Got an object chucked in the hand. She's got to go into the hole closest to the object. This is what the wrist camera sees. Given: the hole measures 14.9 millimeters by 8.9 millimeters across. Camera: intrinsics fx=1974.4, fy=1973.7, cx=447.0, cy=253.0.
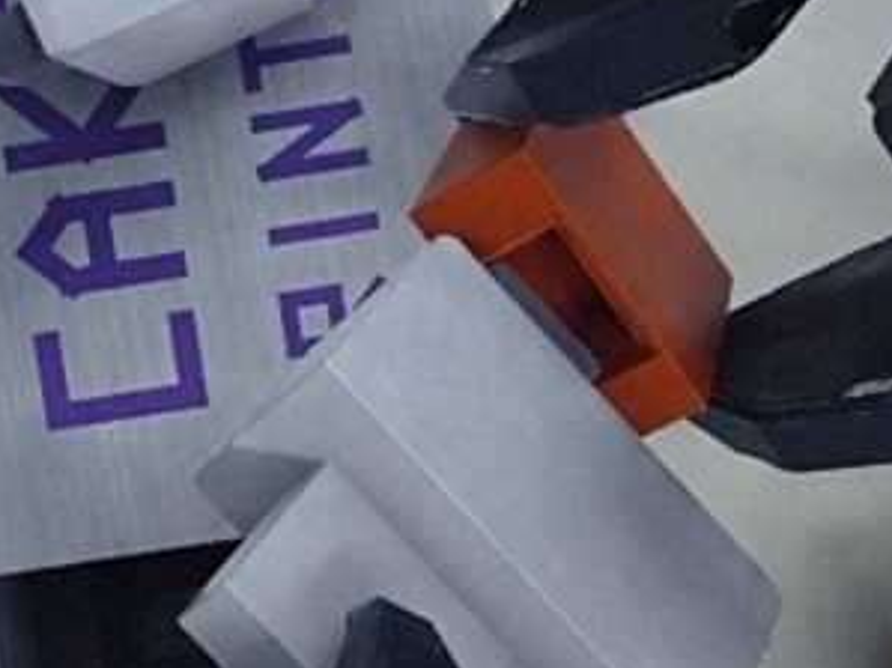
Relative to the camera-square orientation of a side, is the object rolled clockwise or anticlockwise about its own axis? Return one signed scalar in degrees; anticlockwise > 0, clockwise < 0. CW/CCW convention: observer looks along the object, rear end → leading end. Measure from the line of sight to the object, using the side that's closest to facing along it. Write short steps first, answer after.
Across its leading end, its midline runs from (488, 276) to (576, 372)
Square to the camera, that would run from (480, 284) to (585, 363)
So it's rolled about 12° clockwise
So: -12
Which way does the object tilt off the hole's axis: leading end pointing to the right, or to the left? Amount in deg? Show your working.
Leading end at (532, 324)
50 mm back along its center line: (320, 605)
If it were straight, that would be at (401, 652)
The difference has a component of 93.3 px to the left
At about 13.6 px/mm, that's 93.3 / 13.6 = 6.9 mm
Its rear end leans asin(6.9 / 50) = 8° that way, so its leading end points to the right
So: 8° right
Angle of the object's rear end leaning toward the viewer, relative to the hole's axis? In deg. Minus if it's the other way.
+1
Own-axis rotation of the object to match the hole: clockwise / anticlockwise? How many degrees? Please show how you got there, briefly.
Across its leading end, its midline runs from (488, 276) to (576, 372)
Matched to the hole, that would run from (496, 270) to (568, 377)
So it's rolled about 11° anticlockwise
So: 11° clockwise
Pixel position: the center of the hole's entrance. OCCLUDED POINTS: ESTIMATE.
(558, 309)
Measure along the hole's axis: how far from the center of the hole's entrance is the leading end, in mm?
3.9 mm
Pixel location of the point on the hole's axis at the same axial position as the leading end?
(551, 329)
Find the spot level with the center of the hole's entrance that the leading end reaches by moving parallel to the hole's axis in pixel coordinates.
(540, 304)
